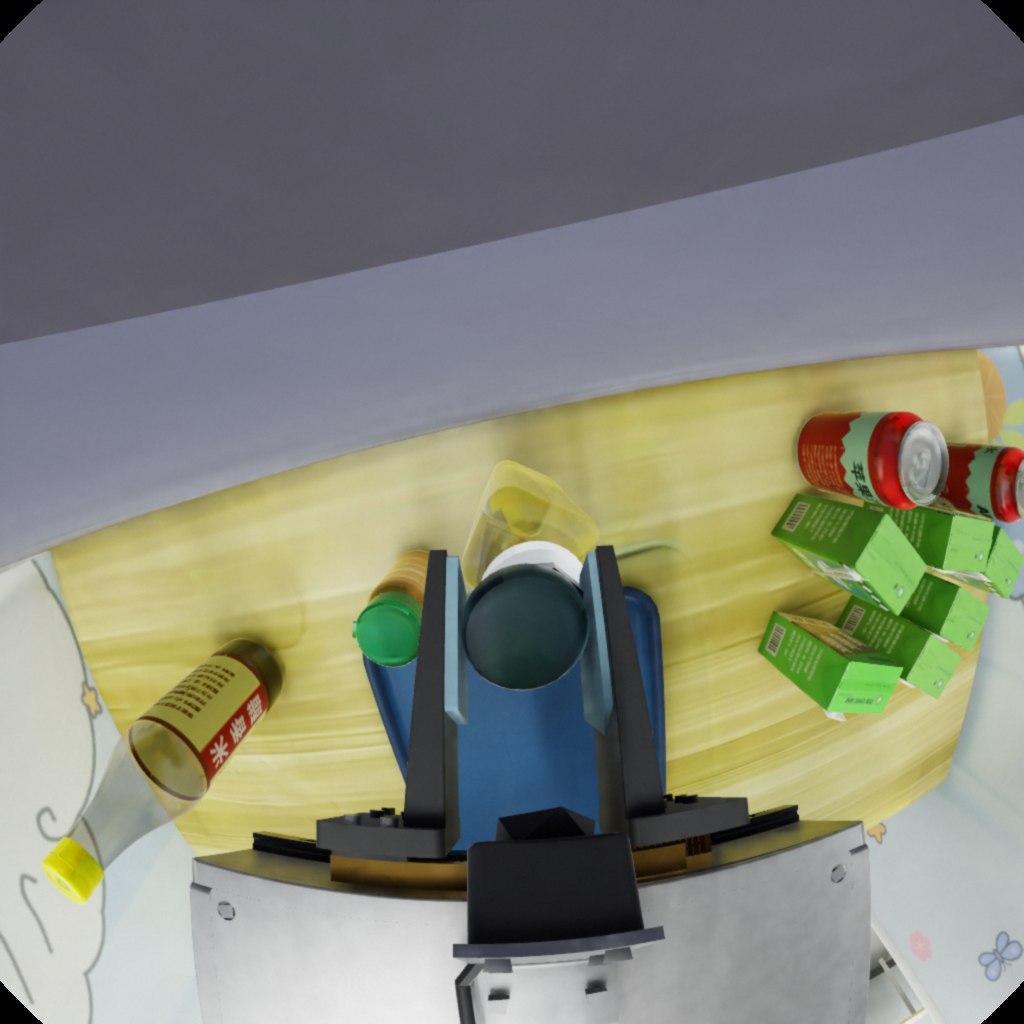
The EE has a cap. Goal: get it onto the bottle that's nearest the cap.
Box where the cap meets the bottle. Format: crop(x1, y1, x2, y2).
crop(410, 510, 640, 740)
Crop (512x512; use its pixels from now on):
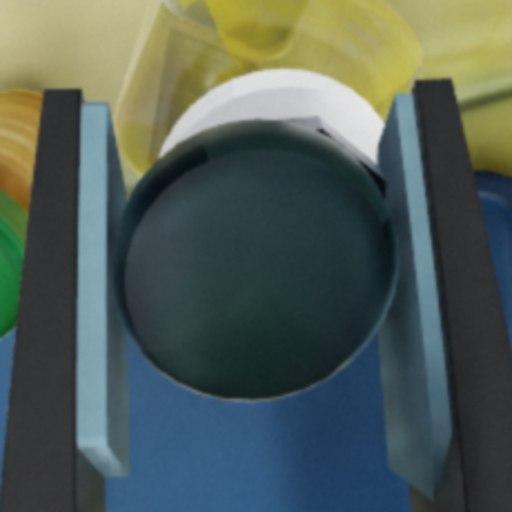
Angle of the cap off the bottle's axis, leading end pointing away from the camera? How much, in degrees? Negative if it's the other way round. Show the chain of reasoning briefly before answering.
Leading end at (252, 253)
10 mm back along its center line: (258, 281)
If it were straight, that would be at (256, 289)
The difference has a component of 7.8 px closer to the camera
At about 8.38 px/mm, that's 7.8 / 8.38 = 0.9 mm
Its back end leans asin(0.9 / 10) = 5° that way, so its leading end points farther from the camera
Answer: 5
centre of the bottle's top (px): (285, 232)
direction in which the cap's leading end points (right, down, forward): [-0.03, -0.08, 1.00]
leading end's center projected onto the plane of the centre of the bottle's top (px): (251, 239)
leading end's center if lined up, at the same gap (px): (288, 246)
